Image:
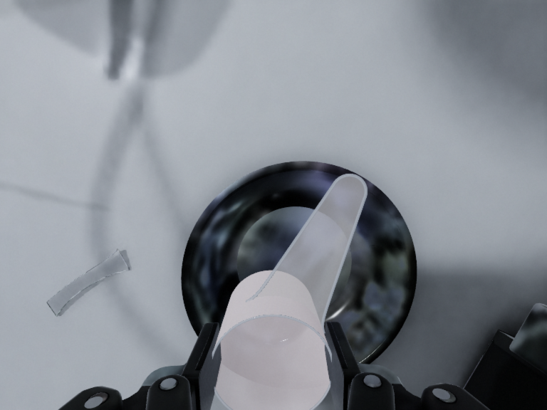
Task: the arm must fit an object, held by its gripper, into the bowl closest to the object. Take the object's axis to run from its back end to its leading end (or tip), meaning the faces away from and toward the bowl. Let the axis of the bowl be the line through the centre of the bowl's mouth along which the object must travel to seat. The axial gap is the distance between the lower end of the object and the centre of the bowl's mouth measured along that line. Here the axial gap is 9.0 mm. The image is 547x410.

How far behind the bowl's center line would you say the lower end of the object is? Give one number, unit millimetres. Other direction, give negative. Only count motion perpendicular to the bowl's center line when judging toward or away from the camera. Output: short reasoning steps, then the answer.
Leading end at (270, 307), bowl at (302, 280)
Gap along the axis ≈ 9.0 mm
Pushed straight in, it lands at (269, 300)
Its miss has a component of 10.3 px away from the viewer
Scale that way ≈ 1.71 px/mm
Offset = 10.3 / 1.71 = 6.0 mm
Answer: 6.0
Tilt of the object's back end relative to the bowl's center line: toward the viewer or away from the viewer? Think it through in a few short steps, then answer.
Leading end at (270, 307)
30 mm back along its center line: (271, 342)
If it were straight, that would be at (275, 338)
The difference has a component of 3.2 px away from the viewer
At about 2.12 px/mm, that's 3.2 / 2.12 = 1.5 mm
Its back end leans asin(1.5 / 30) = 3° that way, so its leading end points toward the viewer
Answer: Away
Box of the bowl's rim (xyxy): [191, 170, 408, 380]
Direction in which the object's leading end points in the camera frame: [-0.01, -0.21, 0.98]
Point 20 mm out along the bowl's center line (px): (308, 295)
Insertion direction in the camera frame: [-0.07, -0.14, 0.99]
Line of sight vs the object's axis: 29°
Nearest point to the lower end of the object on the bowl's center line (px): (304, 286)
